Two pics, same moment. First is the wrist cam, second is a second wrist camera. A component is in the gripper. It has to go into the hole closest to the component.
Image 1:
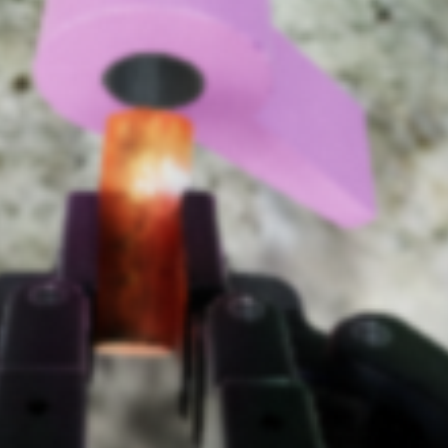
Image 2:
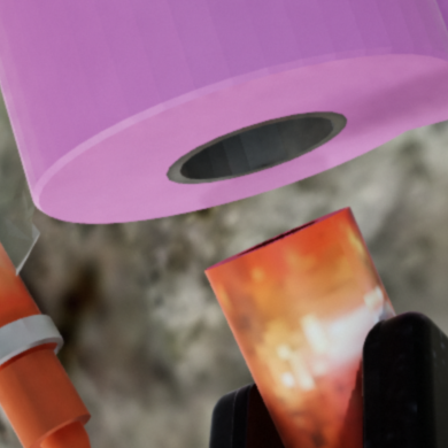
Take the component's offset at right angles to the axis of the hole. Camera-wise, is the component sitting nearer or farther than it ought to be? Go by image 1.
nearer
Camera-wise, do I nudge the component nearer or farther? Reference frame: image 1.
farther
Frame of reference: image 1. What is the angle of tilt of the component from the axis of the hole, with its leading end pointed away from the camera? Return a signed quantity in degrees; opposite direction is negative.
-11.7
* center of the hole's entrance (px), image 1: (153, 82)
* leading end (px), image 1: (149, 125)
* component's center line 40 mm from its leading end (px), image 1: (133, 345)
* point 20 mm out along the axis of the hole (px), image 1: (147, 168)
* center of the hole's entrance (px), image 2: (258, 149)
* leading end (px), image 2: (277, 238)
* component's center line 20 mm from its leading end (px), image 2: (345, 390)
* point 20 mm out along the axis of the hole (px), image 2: (309, 304)
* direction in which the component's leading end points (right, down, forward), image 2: [-0.40, -0.92, -0.04]
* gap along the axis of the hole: 1.14 cm
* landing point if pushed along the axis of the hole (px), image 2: (248, 149)
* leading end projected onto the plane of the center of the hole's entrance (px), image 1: (153, 77)
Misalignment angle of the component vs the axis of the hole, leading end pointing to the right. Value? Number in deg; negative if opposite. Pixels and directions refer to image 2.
-5.5
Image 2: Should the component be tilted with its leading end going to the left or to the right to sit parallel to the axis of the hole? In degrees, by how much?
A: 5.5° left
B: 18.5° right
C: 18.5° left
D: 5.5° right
D
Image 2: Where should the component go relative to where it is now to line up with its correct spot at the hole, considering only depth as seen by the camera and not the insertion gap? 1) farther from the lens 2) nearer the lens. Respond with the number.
1
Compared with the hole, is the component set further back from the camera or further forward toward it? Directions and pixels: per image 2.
Further forward
